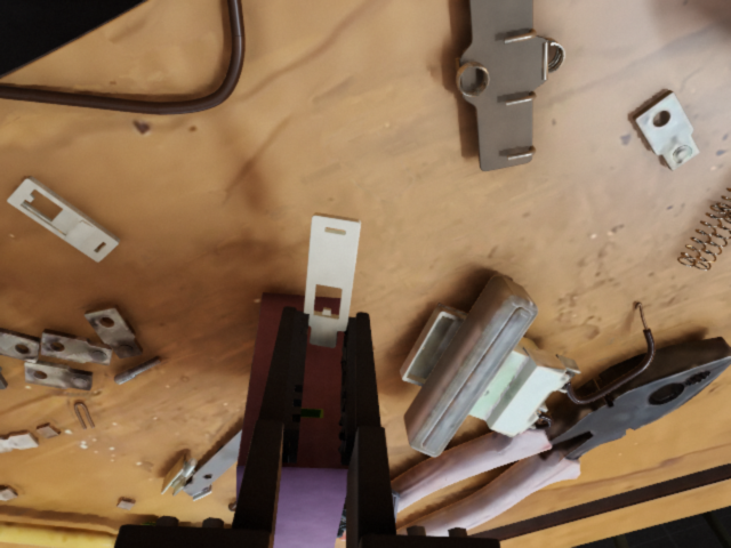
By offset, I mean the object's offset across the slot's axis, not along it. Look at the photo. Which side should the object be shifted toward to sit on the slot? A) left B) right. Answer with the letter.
A
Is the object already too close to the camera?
No
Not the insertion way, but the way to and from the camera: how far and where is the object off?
7 mm too far from the camera
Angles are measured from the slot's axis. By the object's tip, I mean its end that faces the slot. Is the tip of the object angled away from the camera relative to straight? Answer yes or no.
no
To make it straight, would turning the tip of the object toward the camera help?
No
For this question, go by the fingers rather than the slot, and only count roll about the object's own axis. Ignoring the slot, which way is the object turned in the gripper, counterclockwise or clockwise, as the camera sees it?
It's turned clockwise in the gripper.
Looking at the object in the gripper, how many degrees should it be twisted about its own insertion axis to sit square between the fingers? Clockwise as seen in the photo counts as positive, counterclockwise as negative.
-9°
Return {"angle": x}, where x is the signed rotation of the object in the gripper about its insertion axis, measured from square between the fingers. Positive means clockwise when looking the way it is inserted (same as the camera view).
{"angle": 9}
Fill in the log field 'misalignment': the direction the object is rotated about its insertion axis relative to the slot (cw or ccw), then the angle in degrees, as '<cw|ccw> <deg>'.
cw 11
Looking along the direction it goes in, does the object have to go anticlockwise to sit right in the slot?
Yes
